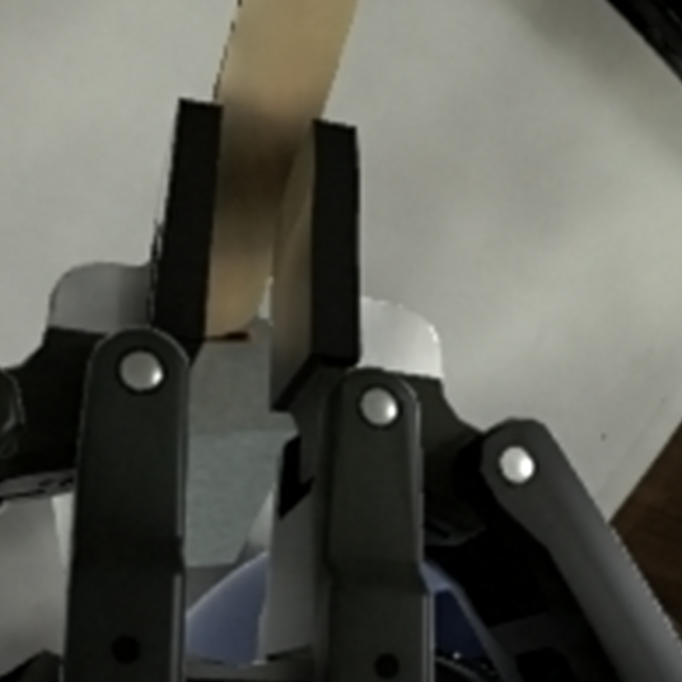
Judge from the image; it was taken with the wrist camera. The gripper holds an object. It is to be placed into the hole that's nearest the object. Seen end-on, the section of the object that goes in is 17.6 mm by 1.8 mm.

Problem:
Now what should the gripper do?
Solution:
Roll the object 3° counterclockwise, as seen from its back end. Then slide it straight in.
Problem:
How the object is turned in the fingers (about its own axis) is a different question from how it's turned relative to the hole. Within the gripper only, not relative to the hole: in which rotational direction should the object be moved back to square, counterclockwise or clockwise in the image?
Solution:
Clockwise
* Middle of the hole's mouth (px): (204, 336)
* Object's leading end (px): (204, 333)
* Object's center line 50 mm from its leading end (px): (266, 117)
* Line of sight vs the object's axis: 42°
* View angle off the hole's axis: 43°
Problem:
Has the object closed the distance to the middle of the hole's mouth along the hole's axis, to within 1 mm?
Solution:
Yes
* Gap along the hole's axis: 0.7 mm
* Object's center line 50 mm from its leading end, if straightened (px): (271, 115)
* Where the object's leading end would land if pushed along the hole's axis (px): (203, 335)
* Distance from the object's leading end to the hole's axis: 0.2 mm
